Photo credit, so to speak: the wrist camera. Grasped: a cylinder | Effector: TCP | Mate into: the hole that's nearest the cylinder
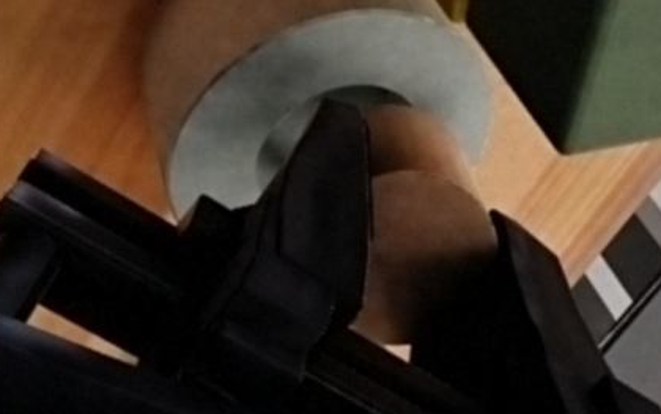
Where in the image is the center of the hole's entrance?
(341, 154)
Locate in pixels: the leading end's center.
(388, 180)
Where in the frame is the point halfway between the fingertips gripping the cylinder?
(406, 211)
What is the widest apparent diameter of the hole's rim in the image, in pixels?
175 px
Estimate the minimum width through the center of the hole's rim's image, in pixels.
121 px
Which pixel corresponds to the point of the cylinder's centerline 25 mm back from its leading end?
(399, 250)
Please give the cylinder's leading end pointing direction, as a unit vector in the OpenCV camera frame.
[-0.14, -0.25, 0.96]
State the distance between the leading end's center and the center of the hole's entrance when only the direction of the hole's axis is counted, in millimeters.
9.7 mm
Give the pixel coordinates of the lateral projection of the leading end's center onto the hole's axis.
(358, 190)
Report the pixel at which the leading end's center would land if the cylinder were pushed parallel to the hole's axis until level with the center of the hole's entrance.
(369, 144)
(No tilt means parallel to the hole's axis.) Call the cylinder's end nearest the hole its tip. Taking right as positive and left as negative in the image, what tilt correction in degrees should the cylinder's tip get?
-8°
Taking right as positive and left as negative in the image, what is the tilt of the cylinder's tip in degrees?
8°
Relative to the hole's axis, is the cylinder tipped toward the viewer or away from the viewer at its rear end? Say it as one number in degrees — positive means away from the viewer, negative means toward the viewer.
-24
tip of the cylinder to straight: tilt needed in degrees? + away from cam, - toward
-24°
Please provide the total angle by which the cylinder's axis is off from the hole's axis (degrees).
26 deg
